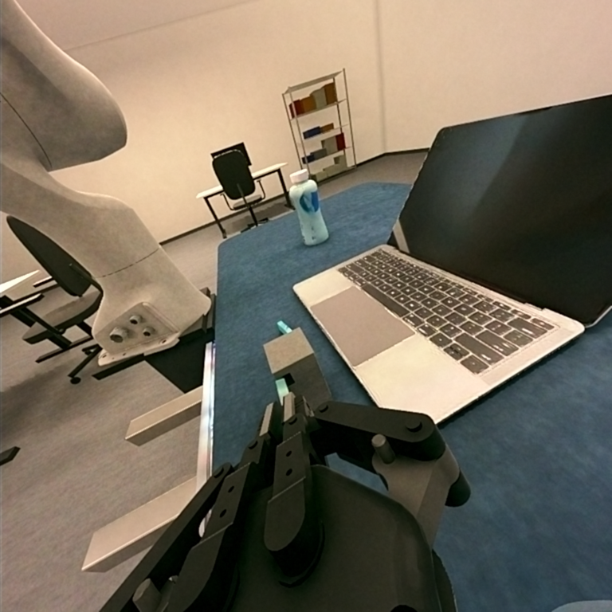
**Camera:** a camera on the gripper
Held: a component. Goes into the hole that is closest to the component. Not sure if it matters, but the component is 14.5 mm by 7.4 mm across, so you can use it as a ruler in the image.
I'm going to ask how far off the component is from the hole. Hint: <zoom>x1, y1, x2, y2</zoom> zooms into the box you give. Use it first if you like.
<zoom>230, 340, 330, 440</zoom>
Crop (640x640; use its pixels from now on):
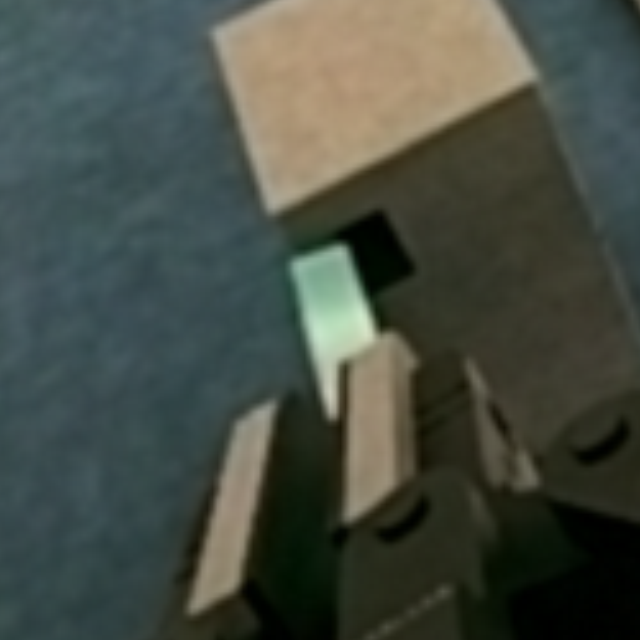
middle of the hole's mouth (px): (370, 256)
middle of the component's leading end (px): (324, 286)
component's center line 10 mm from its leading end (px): (343, 346)
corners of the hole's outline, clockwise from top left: (319, 238), (381, 206), (419, 272), (360, 303)
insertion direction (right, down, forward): [-0.36, -0.49, 0.79]
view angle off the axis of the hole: 52°

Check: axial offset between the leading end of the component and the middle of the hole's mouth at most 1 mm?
yes
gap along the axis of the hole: 0.8 mm
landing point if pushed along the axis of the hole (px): (323, 281)

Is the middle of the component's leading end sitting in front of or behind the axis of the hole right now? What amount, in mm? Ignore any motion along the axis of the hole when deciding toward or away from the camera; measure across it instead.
1.0 mm behind

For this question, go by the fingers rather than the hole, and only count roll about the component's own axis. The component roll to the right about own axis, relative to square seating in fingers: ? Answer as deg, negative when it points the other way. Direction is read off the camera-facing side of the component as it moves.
21

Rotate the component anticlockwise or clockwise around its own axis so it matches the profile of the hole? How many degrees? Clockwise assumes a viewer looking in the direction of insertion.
14° anticlockwise

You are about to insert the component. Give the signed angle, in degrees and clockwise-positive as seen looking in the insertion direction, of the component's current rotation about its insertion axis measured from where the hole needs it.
+14°

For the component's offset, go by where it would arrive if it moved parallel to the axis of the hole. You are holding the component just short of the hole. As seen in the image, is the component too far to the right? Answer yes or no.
No

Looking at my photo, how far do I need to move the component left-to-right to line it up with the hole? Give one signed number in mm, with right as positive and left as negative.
+7.1 mm
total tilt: 2°
